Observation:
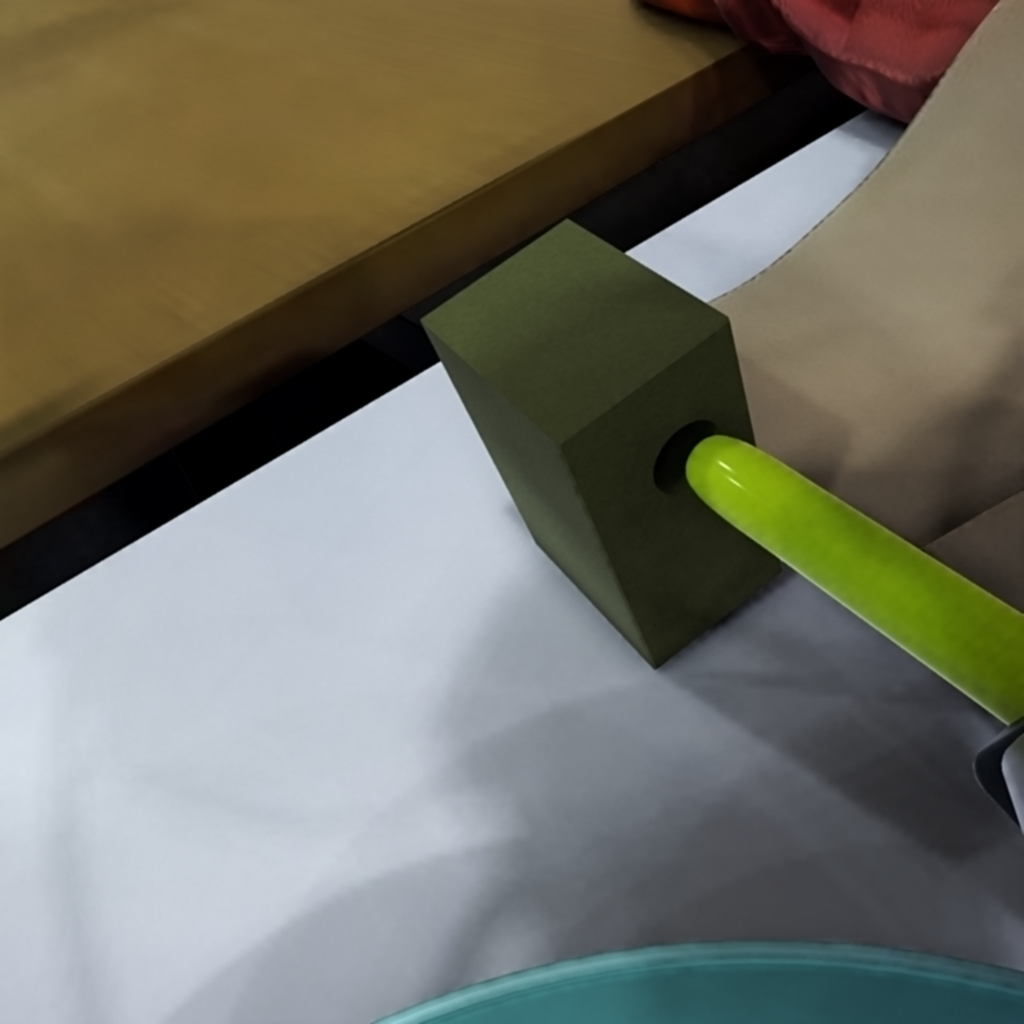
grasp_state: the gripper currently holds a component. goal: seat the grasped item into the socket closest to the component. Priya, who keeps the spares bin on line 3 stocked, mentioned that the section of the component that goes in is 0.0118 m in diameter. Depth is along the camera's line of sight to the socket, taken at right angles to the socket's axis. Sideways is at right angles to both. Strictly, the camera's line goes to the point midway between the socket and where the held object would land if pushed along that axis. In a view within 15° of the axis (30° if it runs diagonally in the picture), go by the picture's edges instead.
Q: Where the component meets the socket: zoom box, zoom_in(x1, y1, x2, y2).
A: zoom_in(590, 290, 910, 610)
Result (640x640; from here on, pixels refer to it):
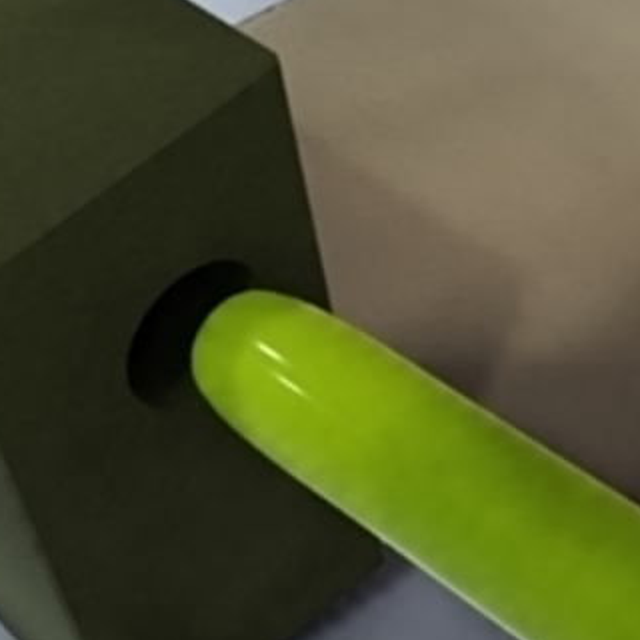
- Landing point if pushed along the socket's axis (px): (193, 309)
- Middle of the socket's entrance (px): (195, 335)

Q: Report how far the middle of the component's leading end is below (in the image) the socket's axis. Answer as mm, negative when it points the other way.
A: -2

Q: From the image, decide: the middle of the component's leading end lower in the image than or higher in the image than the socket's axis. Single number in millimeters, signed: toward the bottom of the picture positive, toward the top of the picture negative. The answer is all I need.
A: -2

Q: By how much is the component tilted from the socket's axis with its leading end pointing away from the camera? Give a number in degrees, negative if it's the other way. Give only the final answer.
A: -2

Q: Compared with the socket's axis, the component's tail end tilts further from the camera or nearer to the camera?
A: Further
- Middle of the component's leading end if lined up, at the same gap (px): (227, 361)
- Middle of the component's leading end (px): (225, 334)

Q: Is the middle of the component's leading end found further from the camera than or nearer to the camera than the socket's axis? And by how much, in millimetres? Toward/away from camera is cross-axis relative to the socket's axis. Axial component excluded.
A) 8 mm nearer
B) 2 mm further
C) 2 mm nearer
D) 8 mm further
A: C

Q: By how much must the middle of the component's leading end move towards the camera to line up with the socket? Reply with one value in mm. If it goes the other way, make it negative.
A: -2
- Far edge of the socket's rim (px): (235, 366)
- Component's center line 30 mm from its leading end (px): (526, 536)
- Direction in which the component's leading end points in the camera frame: [-0.56, -0.50, 0.66]
